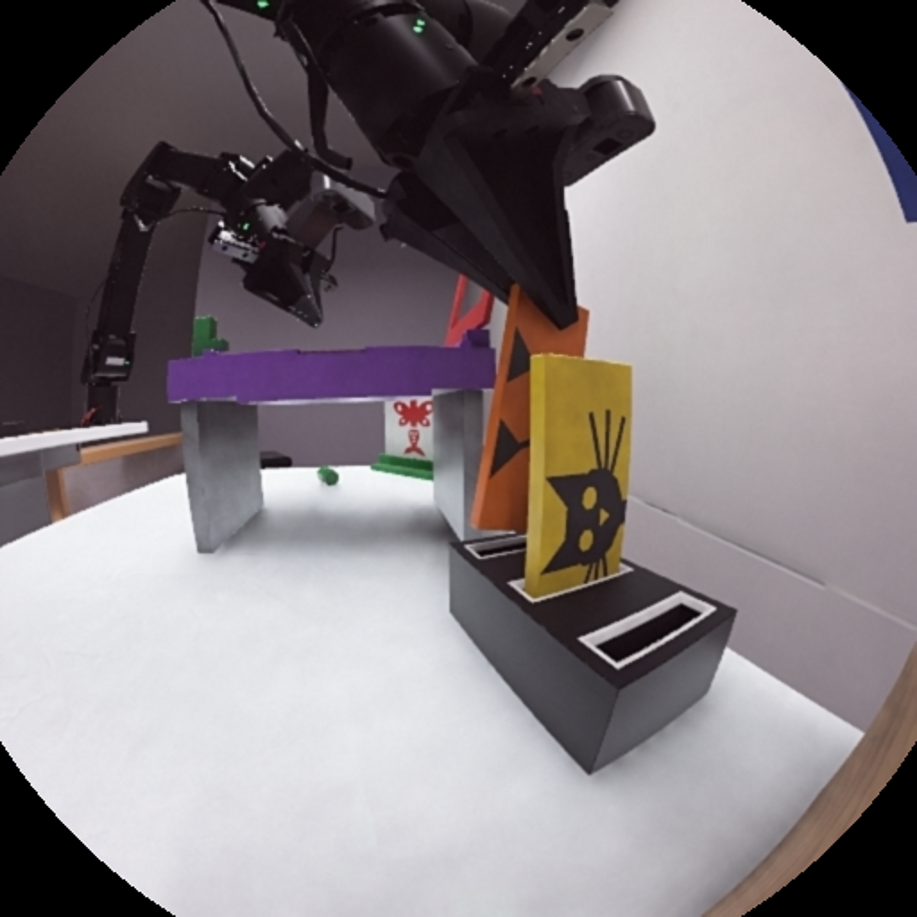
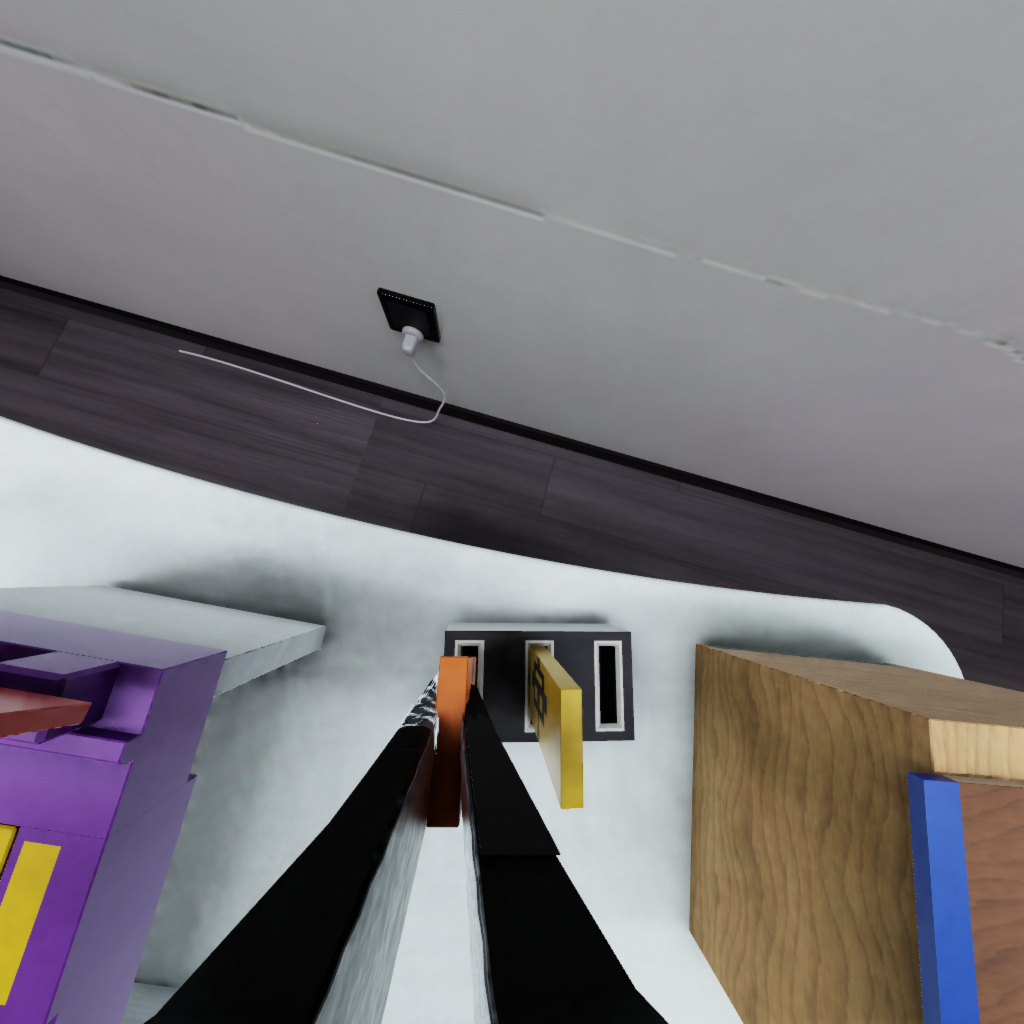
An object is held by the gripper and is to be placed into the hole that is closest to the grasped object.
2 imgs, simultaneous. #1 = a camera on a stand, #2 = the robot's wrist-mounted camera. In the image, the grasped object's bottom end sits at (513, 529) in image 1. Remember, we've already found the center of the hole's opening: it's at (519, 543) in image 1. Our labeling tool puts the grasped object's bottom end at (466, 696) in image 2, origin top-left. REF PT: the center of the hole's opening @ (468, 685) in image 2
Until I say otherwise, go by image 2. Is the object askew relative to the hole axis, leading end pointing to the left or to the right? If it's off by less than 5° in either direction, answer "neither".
neither

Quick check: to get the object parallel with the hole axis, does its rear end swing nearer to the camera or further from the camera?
Further

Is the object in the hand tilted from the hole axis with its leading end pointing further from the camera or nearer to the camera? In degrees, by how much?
11° further

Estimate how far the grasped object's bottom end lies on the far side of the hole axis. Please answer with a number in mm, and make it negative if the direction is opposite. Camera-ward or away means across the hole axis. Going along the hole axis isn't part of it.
3

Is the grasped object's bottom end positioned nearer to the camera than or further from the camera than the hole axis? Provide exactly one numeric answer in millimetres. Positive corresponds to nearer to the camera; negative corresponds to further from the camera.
-3
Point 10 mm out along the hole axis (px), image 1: (520, 518)
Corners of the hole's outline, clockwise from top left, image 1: (469, 546), (551, 532), (566, 539), (481, 556)
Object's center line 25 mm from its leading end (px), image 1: (525, 465)
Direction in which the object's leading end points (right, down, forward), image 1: [-0.18, 0.98, 0.05]
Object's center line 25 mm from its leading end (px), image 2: (463, 702)
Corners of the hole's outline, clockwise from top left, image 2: (458, 643), (480, 644), (478, 728), (455, 729)
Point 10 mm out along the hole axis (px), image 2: (467, 692)
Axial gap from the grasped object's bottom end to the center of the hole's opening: 6 mm
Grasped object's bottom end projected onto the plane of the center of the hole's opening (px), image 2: (467, 692)
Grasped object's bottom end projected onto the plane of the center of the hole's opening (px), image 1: (512, 544)

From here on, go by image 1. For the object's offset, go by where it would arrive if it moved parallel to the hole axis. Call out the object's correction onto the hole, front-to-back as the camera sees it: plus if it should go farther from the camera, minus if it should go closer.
+1 mm

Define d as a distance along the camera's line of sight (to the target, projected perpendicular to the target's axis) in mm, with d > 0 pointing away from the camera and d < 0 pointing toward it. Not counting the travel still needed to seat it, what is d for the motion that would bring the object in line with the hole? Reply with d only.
1
